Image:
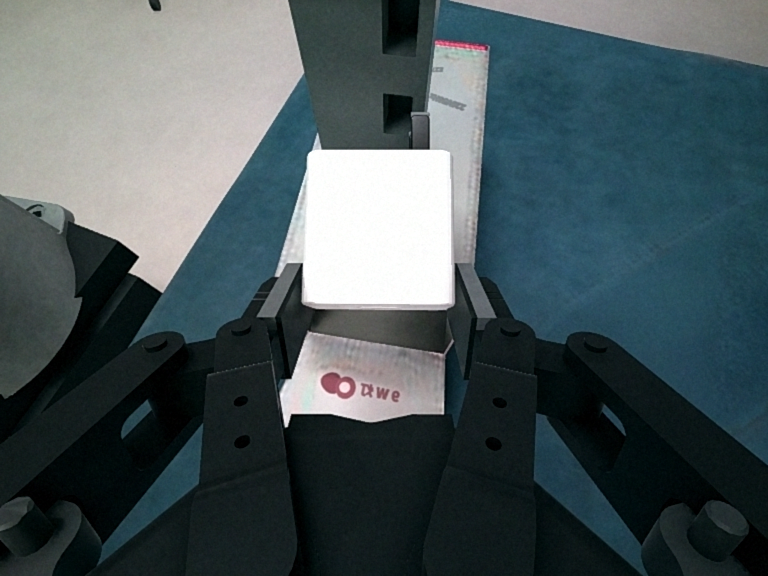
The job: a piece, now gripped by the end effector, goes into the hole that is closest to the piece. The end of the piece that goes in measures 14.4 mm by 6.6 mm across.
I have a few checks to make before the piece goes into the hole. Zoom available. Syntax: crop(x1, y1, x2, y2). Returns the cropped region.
crop(310, 80, 530, 300)
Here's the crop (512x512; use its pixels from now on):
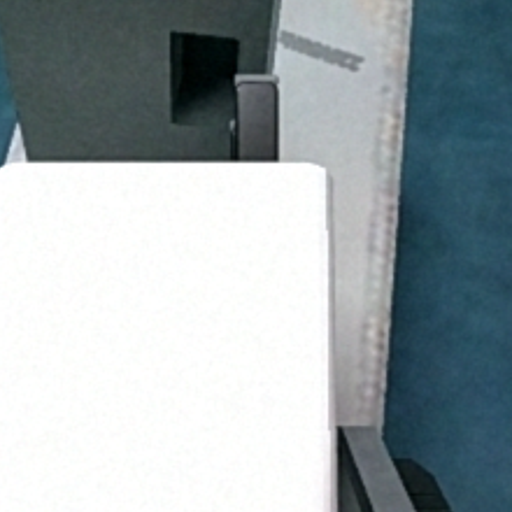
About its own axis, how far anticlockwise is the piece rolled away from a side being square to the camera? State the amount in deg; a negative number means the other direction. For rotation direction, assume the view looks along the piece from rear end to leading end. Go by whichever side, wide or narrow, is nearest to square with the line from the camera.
-4
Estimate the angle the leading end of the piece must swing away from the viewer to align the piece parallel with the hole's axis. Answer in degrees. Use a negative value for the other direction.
15
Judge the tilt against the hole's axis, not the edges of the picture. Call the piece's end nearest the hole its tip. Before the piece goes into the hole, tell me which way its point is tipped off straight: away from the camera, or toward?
Toward
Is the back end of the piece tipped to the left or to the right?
right
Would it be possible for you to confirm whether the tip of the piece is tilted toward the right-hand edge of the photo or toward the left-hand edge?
It is tilted toward the left-hand edge.
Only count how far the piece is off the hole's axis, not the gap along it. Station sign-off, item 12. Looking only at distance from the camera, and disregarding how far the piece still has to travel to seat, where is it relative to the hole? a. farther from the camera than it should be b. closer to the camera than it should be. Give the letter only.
b
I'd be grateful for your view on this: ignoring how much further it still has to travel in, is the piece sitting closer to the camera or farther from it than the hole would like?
closer
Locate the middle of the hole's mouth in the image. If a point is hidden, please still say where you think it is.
(203, 83)
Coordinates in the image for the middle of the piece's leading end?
(253, 99)
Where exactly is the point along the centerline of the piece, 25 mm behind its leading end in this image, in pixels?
(253, 249)
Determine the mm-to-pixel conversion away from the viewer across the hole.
4.9
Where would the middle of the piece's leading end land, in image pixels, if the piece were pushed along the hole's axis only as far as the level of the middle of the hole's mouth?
(256, 84)
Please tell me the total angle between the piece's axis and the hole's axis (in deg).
18
